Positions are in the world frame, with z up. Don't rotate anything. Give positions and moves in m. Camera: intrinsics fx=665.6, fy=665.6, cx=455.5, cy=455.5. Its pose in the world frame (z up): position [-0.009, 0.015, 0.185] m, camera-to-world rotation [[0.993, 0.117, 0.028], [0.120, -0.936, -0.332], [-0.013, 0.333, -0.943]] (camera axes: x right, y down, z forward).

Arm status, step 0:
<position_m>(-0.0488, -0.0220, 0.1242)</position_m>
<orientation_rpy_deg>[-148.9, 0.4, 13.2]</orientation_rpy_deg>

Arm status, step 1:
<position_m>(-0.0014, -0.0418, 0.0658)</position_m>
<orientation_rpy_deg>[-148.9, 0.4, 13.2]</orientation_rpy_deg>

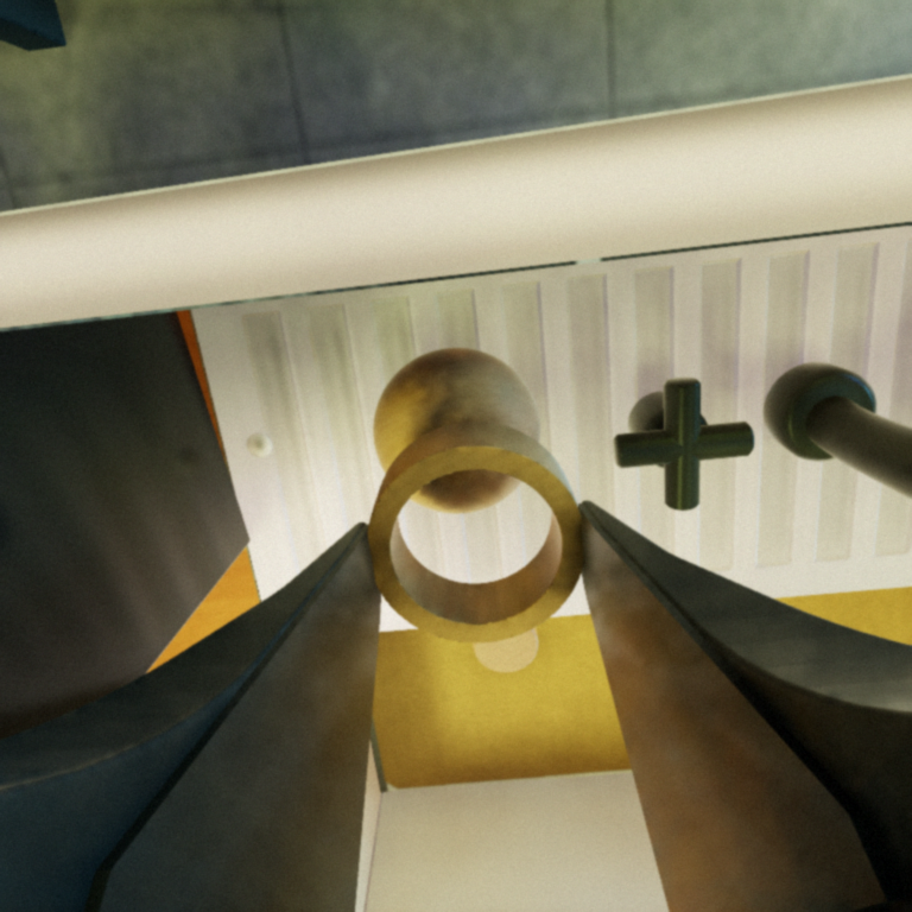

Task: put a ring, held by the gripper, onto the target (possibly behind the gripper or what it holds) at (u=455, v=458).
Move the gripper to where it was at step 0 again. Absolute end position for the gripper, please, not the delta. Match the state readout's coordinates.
(-0.0488, -0.0220, 0.1242)
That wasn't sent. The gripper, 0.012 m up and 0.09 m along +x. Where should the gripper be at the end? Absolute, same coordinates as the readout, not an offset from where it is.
(0.0886, -0.0418, 0.0778)
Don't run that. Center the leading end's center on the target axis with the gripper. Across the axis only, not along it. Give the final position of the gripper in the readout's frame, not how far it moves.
(-0.0066, -0.0332, 0.0658)
